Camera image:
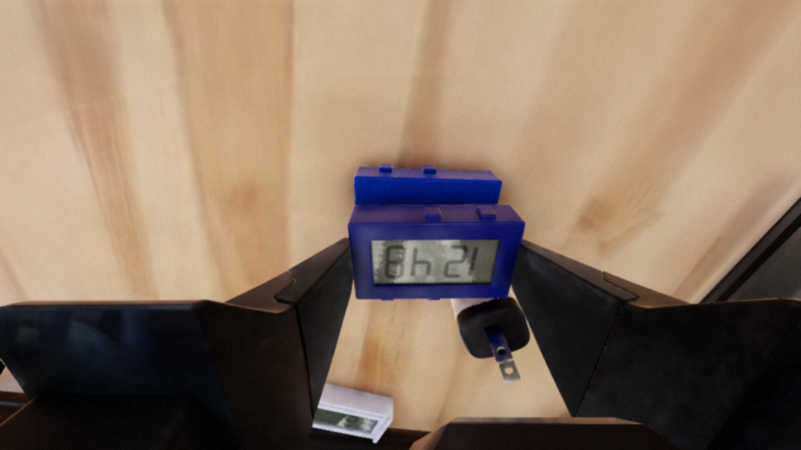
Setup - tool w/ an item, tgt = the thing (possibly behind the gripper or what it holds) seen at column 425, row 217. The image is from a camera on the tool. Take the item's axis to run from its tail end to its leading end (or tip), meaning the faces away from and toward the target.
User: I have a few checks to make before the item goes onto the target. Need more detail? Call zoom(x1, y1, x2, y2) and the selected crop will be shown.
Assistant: zoom(300, 110, 600, 410)
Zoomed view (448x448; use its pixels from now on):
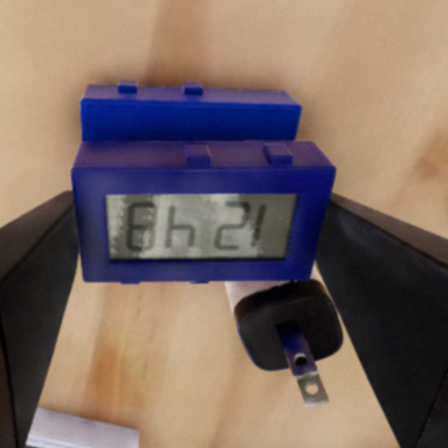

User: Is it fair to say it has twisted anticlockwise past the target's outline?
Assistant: Yes

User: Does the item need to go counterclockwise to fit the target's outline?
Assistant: No
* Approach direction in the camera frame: [-0.01, -0.47, 0.88]

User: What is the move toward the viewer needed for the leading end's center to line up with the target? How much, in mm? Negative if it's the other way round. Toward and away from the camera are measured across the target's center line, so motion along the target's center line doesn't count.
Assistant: 7
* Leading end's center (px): [193, 196]
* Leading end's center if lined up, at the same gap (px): [190, 175]
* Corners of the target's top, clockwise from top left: [77, 98], [305, 105], [281, 213], [83, 209]
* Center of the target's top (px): [187, 160]

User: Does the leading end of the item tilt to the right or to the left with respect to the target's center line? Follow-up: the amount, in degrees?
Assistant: 0.4 degrees right

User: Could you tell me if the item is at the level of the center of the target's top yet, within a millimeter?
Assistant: No

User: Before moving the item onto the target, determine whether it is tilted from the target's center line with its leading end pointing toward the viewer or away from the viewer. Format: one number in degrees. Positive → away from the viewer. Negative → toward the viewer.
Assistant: -0.6
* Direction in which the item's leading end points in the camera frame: [-0.01, -0.48, 0.88]
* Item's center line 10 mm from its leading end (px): [197, 218]

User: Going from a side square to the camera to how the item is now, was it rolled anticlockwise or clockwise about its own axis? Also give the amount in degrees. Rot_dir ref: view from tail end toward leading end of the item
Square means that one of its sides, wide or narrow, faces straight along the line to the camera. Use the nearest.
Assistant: 11.8 degrees clockwise
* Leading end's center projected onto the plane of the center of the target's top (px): [190, 181]
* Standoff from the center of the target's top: 8 mm
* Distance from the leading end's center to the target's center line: 7 mm
